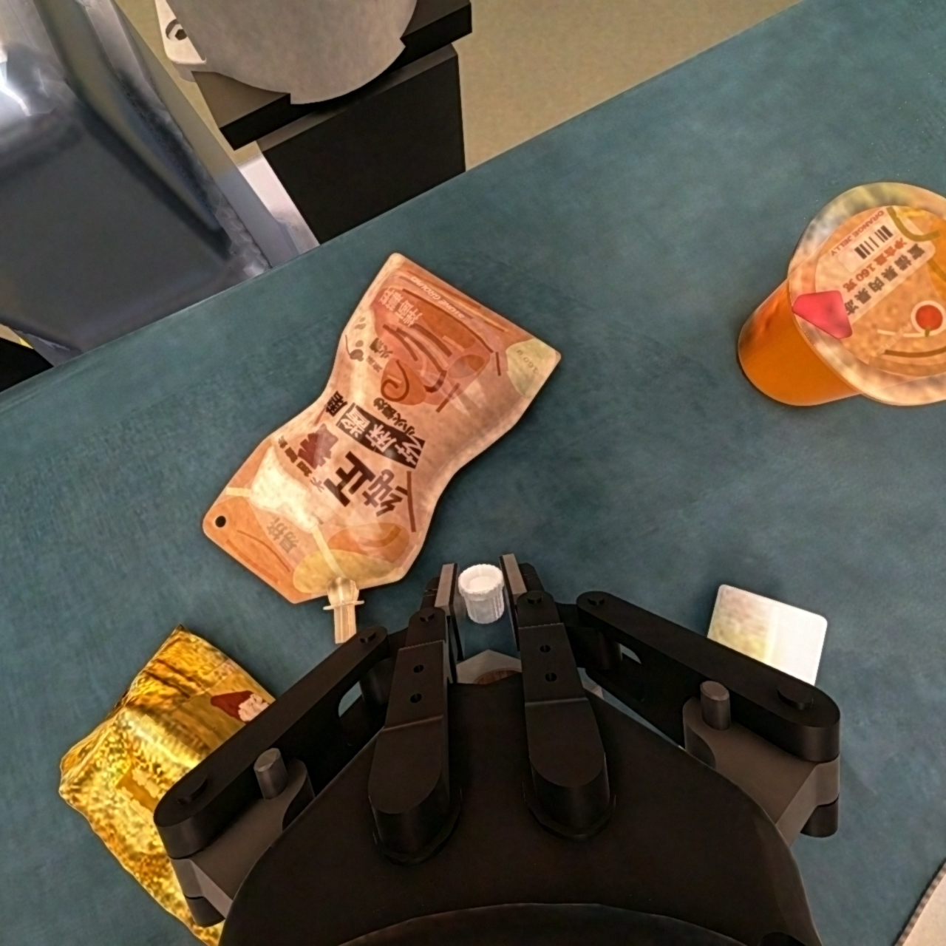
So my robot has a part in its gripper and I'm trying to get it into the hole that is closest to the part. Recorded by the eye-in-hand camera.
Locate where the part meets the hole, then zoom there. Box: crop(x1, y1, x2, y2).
crop(390, 520, 620, 750)
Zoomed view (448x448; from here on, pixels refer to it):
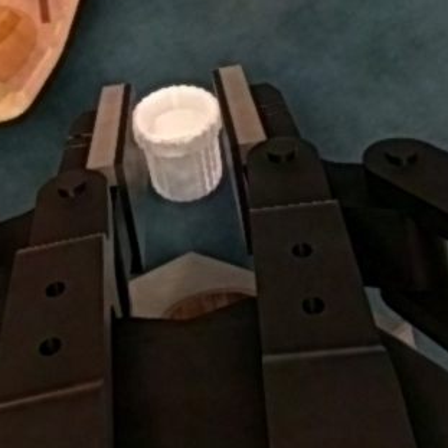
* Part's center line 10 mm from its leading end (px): (180, 139)
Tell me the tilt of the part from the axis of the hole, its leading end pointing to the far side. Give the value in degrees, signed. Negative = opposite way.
27
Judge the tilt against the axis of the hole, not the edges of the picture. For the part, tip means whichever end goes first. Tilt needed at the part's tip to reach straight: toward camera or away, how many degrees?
Toward, 27°
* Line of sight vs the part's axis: 48 deg
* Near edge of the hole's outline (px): (219, 340)
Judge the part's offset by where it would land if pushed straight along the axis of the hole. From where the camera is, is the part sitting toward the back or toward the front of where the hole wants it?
back
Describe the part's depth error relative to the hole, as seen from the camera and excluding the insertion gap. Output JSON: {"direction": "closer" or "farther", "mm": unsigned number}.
{"direction": "farther", "mm": 3.2}
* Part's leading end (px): (187, 176)
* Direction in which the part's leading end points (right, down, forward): [0.16, 0.92, 0.35]
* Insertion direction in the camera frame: [0.19, 0.98, -0.11]
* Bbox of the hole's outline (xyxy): [166, 292, 264, 342]
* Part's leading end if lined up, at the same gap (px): (189, 180)
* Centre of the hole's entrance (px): (215, 315)
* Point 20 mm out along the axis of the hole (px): (197, 218)
